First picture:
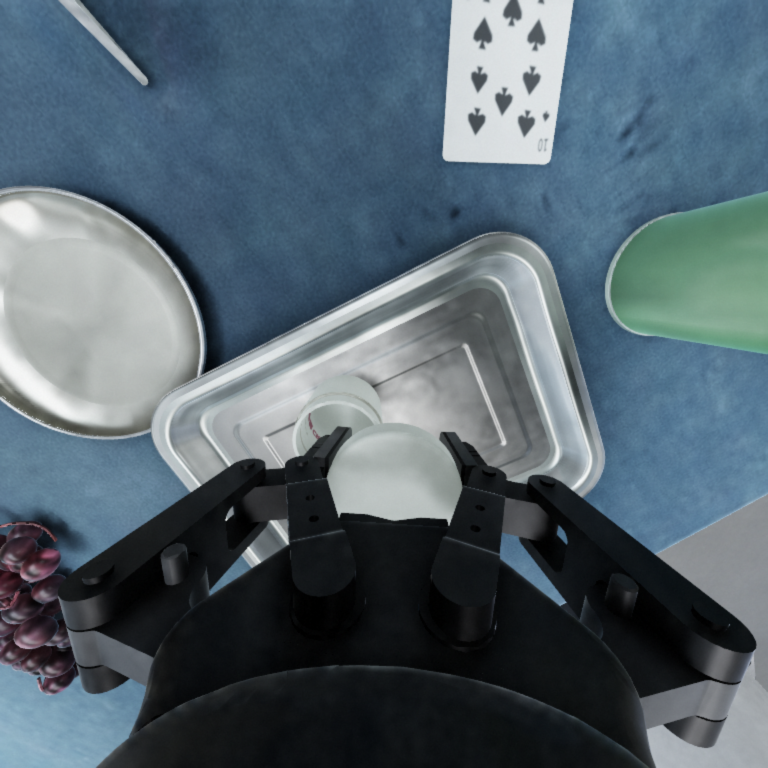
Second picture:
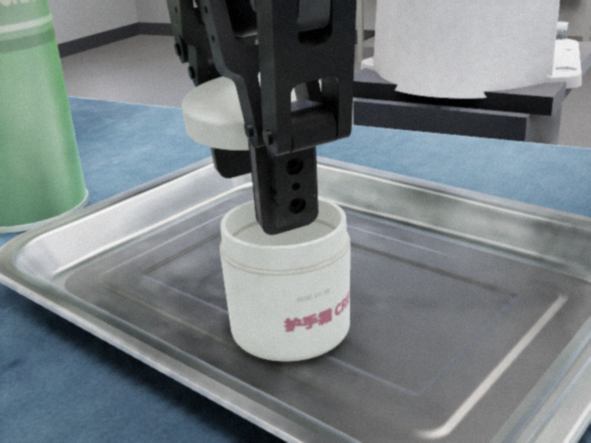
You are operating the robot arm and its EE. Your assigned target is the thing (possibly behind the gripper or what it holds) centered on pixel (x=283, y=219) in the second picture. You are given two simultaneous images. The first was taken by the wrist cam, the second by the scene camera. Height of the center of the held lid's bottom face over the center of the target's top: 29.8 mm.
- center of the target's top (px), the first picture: (337, 442)
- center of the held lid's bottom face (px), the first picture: (393, 482)
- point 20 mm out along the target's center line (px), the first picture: (332, 464)
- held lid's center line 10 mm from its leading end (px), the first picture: (393, 496)
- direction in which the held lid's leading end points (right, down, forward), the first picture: [0.05, -0.23, 0.97]
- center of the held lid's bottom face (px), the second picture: (256, 119)
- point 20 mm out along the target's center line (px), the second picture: (279, 167)
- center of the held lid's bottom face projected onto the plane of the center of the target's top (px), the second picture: (262, 193)
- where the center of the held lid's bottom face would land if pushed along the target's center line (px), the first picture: (390, 446)

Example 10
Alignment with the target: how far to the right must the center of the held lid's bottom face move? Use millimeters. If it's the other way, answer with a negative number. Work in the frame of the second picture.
+6.9

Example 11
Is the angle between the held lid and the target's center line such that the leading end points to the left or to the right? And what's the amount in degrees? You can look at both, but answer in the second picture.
right, 2 degrees

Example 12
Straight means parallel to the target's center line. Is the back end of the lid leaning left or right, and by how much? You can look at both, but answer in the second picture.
Left, 2°

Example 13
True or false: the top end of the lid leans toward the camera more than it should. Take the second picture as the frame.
True

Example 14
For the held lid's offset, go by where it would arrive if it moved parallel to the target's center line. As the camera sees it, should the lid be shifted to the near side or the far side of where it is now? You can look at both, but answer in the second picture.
the near side
